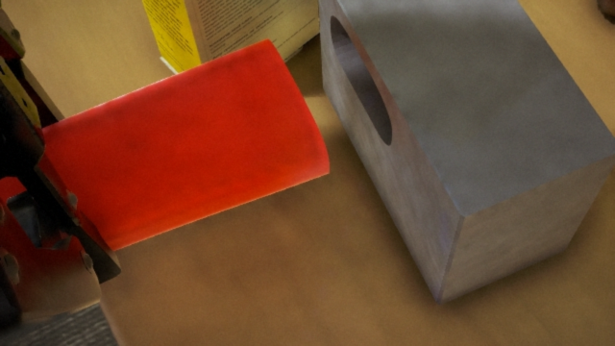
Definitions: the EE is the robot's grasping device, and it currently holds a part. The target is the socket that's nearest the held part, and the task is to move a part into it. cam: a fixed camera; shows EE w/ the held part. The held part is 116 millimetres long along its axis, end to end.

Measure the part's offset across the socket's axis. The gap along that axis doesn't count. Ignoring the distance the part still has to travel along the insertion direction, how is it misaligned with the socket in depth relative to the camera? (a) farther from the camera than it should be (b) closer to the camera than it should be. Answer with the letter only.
b
